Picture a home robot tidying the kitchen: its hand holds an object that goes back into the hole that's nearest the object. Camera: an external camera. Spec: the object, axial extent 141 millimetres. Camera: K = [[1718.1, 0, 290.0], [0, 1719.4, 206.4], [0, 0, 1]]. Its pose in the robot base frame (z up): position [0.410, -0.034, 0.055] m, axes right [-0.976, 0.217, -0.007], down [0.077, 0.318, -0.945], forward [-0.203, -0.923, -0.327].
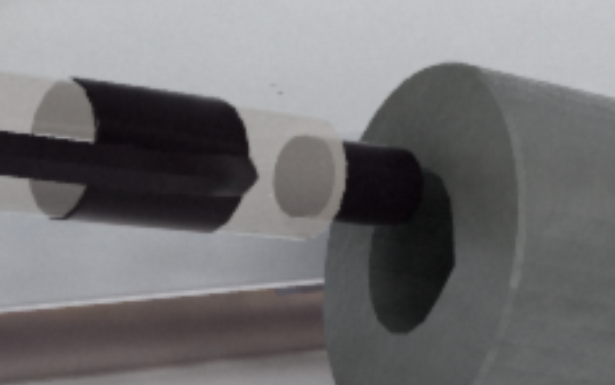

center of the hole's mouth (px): [411, 251]
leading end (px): [398, 188]
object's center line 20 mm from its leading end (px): [210, 166]
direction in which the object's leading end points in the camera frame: [0.81, 0.08, 0.59]
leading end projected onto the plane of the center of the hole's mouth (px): [411, 190]
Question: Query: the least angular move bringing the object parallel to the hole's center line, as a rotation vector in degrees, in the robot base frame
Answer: [4, 0, -11]
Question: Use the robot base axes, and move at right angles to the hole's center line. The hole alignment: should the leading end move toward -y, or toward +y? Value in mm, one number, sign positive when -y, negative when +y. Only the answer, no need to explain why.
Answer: -3.3
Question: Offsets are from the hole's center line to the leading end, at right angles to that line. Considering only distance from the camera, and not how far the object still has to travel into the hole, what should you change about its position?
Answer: Move it closer to the camera
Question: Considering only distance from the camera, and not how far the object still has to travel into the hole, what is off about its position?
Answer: It is too far from the camera
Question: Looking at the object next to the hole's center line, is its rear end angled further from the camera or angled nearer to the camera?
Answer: nearer
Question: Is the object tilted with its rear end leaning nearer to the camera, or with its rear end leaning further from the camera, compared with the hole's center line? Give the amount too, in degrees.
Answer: nearer, 11°
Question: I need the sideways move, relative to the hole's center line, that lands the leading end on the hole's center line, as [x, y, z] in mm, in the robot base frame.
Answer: [0.9, 3.3, -4.5]
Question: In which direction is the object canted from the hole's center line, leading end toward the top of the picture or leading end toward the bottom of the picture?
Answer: up
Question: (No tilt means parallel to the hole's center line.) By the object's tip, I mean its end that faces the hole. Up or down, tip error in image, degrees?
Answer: Up 3°
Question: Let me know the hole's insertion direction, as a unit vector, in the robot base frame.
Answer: [-0.95, -0.14, -0.29]
